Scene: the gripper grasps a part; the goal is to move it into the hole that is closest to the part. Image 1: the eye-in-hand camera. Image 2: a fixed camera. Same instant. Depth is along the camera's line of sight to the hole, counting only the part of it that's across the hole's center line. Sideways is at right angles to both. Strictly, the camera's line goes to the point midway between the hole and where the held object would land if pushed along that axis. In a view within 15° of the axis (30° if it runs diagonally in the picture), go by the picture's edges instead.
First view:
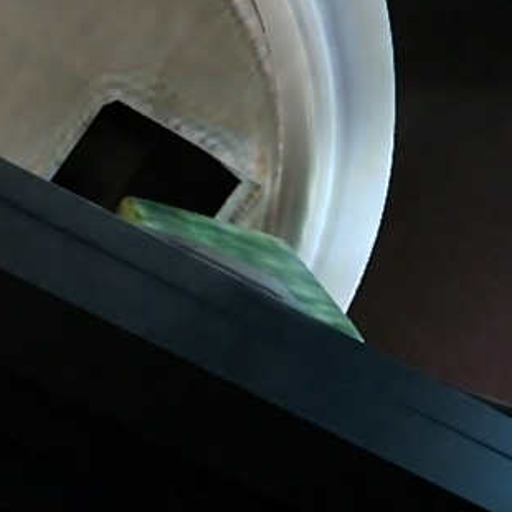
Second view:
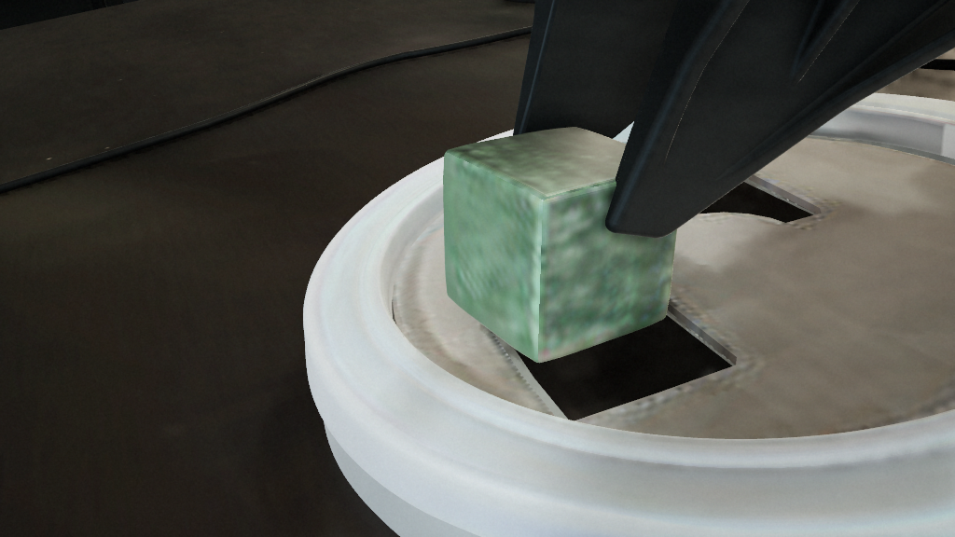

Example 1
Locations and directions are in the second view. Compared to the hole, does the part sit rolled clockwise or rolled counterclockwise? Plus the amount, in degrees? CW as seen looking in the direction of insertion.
Counterclockwise, 13°
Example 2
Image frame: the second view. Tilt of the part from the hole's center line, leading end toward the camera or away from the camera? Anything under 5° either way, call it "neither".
neither
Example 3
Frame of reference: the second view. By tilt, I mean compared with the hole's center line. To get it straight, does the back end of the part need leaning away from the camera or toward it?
Toward the camera
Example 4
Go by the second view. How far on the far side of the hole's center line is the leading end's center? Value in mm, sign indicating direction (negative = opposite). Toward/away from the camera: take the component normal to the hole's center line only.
0.0
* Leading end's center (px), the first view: (170, 295)
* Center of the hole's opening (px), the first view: (126, 232)
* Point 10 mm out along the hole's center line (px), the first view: (148, 268)
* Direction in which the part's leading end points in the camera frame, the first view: [-0.25, -0.35, 0.90]
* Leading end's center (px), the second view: (553, 309)
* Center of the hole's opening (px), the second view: (604, 343)
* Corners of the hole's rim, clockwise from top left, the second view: (484, 327), (637, 278), (744, 362), (562, 428)
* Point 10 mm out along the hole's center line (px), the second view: (600, 297)
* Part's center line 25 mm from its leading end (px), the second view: (558, 180)
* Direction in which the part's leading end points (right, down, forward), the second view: [0.00, 0.90, 0.43]
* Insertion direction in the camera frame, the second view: [0.15, 0.88, 0.46]
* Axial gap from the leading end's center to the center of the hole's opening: 8.5 mm
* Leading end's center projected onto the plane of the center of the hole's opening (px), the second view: (558, 348)
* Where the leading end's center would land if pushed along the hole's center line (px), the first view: (151, 264)
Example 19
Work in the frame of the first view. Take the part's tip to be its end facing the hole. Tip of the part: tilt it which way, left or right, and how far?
3° to the left
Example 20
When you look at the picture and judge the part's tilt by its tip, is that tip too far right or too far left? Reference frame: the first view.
The tip is too far right.
